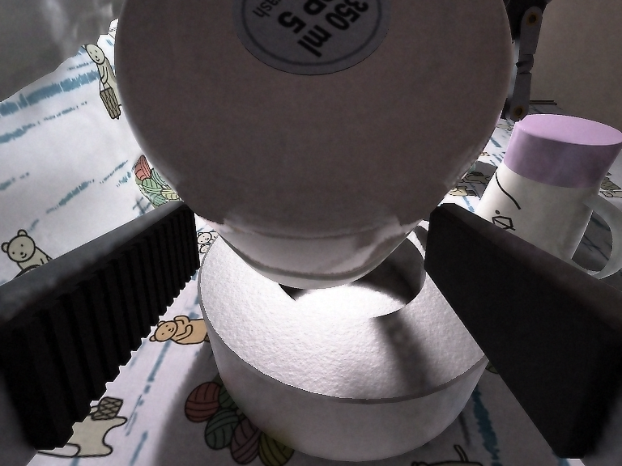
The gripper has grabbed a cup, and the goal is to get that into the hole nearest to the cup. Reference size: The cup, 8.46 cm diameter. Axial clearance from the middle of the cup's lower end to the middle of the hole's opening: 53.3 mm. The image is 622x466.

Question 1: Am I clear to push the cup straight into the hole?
No. Swing the cup's top 2° to the left and 38° further from the camera, pivoting on its leading end. Shift the cup 19.1 mm to the right and 20.2 mm further from the camera. Then slide it straight in.

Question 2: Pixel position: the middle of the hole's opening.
(347, 258)

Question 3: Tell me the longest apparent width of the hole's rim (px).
154

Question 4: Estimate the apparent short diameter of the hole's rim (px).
101

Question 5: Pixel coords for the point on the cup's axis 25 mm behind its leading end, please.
(313, 170)

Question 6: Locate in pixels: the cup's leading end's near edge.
(304, 289)

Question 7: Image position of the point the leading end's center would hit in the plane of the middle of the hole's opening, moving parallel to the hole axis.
(312, 280)

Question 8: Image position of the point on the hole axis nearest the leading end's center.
(354, 176)

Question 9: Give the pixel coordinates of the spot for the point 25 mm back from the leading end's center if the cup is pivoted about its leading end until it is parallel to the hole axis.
(313, 141)

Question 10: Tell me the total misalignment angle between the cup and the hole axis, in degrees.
38

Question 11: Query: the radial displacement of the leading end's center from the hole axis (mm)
27.8
